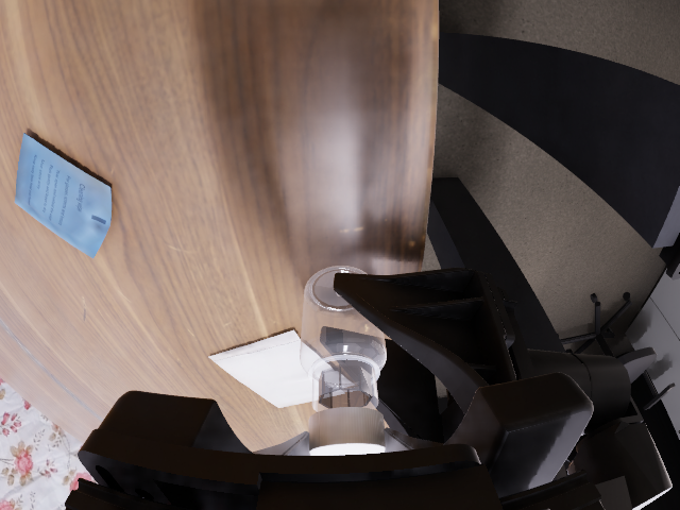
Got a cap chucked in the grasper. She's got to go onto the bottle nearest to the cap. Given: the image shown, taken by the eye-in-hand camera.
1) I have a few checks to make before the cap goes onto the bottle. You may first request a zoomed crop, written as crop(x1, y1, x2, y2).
crop(290, 360, 400, 470)
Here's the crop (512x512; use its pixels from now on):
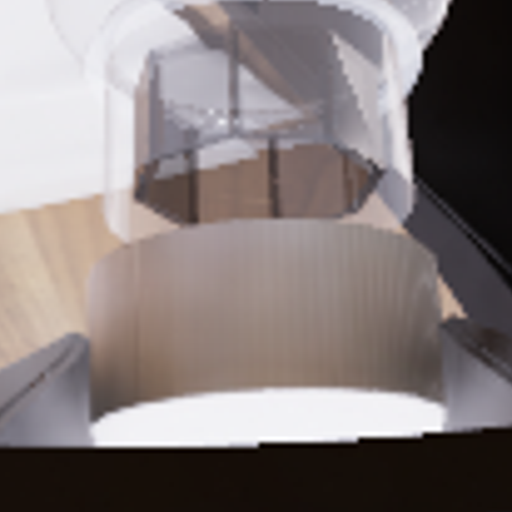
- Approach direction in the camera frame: [-0.02, -0.62, 0.78]
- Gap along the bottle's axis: 6.4 mm
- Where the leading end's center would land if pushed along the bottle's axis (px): (260, 227)
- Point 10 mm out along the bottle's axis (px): (260, 275)
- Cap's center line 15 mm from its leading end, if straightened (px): (267, 409)

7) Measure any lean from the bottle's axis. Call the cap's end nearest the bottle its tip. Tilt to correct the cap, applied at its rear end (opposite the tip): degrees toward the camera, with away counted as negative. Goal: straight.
3°

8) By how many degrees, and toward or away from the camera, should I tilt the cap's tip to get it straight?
3 degrees, away from the camera.
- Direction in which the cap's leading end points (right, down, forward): [-0.03, -0.66, 0.75]
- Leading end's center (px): (262, 280)

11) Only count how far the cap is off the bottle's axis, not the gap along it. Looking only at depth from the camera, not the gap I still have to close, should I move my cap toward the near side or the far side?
Toward the near side.

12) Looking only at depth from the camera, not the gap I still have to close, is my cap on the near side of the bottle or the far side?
It's on the far side.
